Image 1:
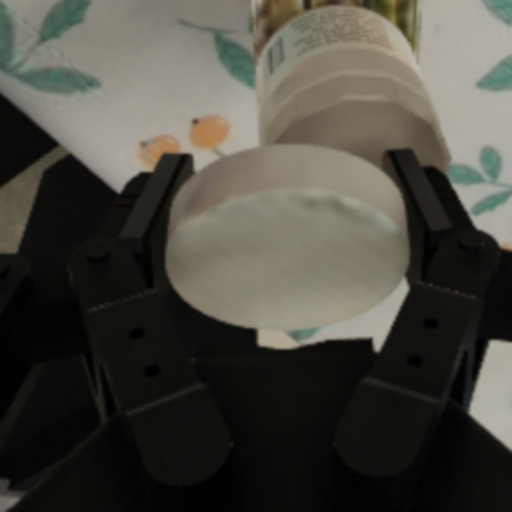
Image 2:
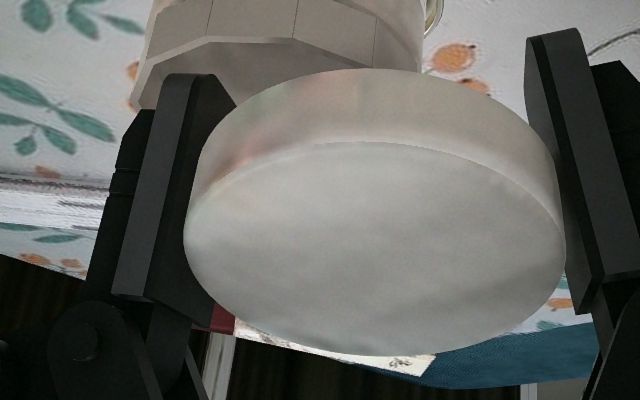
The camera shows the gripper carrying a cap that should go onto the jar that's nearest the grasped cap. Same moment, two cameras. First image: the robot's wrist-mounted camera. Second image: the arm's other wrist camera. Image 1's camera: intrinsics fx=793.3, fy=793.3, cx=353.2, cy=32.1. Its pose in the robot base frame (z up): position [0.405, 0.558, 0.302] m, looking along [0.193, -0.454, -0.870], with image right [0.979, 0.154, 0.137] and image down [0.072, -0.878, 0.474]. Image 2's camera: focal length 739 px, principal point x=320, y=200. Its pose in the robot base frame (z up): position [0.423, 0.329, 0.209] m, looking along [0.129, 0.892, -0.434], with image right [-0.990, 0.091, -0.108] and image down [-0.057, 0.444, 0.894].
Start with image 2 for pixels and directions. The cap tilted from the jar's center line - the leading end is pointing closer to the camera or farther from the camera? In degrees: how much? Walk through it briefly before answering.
If it were straight, the cap would be seen about 64° from end-on
It's seen about 52° from end-on
Its tail end leans 64 - 52 = 12° closer to the camera, so its leading end points farther from the camera
Answer: Farther, 12°
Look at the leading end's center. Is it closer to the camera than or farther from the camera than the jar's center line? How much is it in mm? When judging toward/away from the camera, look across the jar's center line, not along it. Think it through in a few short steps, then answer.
Image 2: leading end at x=373, y=202, jar at x=273, y=126
Image 1: leading end at x=289, y=221, jar at x=357, y=174
Let g be the gap along the axis, d the offset away from image 2's camera, and s the offset to the right in image 2
s ≈ 17.6 mm
In image 2 it looks 9.1 mm out along the axis: 0.86 g + 0.51 d - 0.04 s = 9.1
In image 1 it looks 7.1 mm out along the axis: 0.63 g - 0.68 d - 0.36 s = 7.1
Solving: g = 14.9 mm, d = -5.9 mm
Answer: Closer, 5.9 mm
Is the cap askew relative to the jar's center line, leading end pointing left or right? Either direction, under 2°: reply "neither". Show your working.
Leading end at x=373, y=202
10 mm back along its center line: x=370, y=255
If it were straight, that would be at x=368, y=262
The difference has a component of 0.3 px right
At about 6.77 px/mm, that's 0.3 / 6.77 = 0.0 mm
Its tail end leans asin(0.0 / 10) = 0° that way
Answer: neither
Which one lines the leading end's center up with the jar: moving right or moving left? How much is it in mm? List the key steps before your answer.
Leading end at x=373, y=202, jar at x=273, y=126
Gap along the axis ≈ 14.9 mm
Pushed straight on, it lands at x=380, y=121
Its miss has a component of 105.1 px right
Scale that way ≈ 5.98 px/mm
Offset = 105.1 / 5.98 = 17.6 mm
Answer: Left, 17.6 mm
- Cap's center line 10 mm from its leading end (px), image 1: x=289, y=258
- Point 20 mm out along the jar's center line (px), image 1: x=370, y=228
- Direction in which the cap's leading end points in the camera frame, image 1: [-0.06, -0.65, 0.76]
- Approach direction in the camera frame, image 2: [0.11, -0.89, 0.43]
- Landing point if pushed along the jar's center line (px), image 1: x=285, y=181
